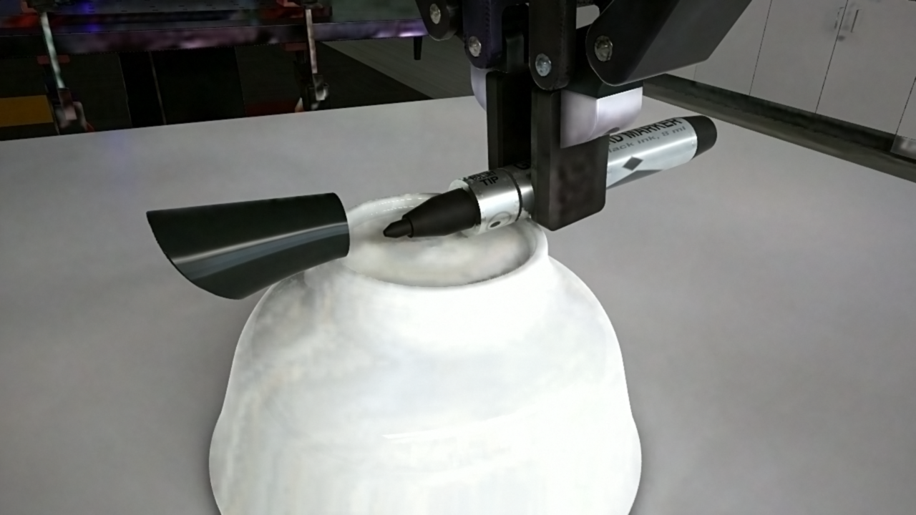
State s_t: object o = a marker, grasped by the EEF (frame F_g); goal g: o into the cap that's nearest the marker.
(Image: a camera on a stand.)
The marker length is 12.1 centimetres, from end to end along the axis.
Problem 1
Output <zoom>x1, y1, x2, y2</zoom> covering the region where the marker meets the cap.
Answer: <zoom>290, 150, 470, 330</zoom>
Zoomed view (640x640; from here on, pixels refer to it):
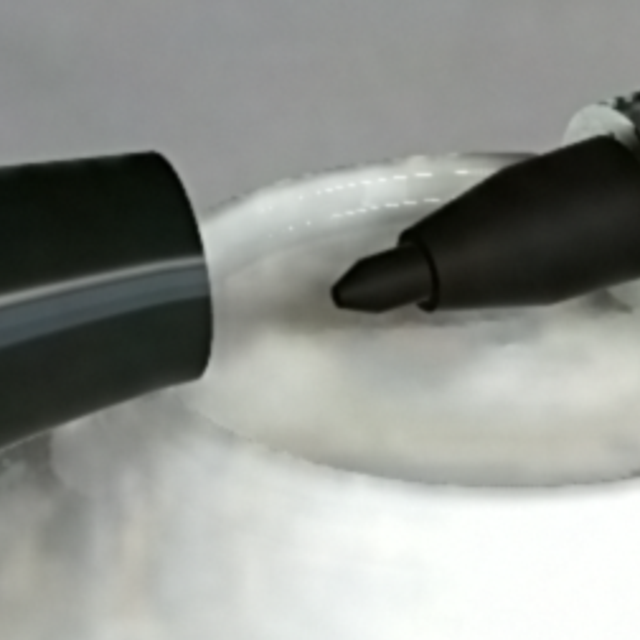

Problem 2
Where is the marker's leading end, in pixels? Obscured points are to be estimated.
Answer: [332, 298]

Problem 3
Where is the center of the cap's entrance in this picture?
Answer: [171, 266]

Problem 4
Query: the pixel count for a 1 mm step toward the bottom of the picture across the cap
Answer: 15.1

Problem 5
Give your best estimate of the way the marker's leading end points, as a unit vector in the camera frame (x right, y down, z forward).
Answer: [-0.83, 0.30, -0.48]

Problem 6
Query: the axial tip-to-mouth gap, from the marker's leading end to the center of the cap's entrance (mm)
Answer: 10.6

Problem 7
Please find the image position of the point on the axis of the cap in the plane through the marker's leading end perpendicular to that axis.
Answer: [318, 240]

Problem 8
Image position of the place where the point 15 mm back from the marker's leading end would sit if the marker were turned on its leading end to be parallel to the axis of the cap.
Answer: [526, 261]

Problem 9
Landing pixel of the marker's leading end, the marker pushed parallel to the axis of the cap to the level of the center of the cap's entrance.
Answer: [185, 326]

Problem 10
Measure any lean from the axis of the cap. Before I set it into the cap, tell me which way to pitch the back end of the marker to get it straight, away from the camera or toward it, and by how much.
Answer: Toward the camera by 3°

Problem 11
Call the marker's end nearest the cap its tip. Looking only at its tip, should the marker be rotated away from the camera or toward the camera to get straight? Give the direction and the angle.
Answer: Away from the camera, 3°

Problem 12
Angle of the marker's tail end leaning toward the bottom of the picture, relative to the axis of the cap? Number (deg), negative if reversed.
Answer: -6
